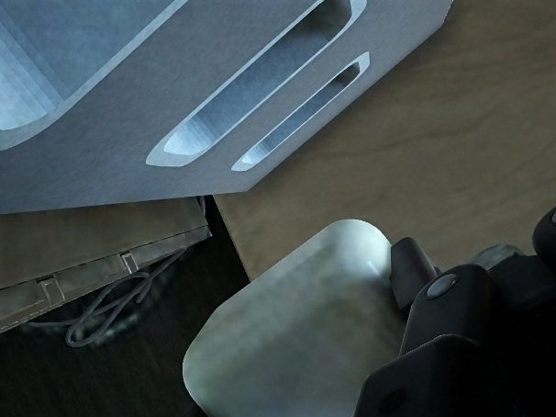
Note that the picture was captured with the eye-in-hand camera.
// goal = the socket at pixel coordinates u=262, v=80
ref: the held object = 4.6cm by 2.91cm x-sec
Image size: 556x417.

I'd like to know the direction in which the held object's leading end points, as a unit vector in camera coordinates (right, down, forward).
[-0.62, -0.78, -0.10]
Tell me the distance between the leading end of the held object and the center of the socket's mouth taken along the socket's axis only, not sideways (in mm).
32
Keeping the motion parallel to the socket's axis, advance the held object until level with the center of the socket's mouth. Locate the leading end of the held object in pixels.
(161, 155)
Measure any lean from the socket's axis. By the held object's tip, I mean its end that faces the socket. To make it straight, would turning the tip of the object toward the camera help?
No
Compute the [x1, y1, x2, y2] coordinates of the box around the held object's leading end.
[173, 209, 345, 359]
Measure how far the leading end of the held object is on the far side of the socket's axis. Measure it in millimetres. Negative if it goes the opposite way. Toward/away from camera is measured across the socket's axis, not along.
-5
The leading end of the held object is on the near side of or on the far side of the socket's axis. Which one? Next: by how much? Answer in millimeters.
5 mm to the near side
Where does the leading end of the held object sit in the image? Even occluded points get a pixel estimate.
(263, 280)
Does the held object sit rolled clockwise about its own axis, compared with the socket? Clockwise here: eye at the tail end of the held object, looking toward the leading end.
No
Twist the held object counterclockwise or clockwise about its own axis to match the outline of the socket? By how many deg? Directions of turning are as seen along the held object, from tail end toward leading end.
8 deg clockwise
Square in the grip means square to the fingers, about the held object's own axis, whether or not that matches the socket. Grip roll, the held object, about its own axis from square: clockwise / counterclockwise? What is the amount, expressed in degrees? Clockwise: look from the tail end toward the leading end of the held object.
7 deg counterclockwise
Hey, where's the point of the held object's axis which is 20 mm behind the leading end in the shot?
(326, 357)
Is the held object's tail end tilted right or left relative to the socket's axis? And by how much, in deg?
1 deg left
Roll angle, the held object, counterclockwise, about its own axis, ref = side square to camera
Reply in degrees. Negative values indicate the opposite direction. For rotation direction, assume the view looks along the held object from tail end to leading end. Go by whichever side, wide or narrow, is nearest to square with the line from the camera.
21
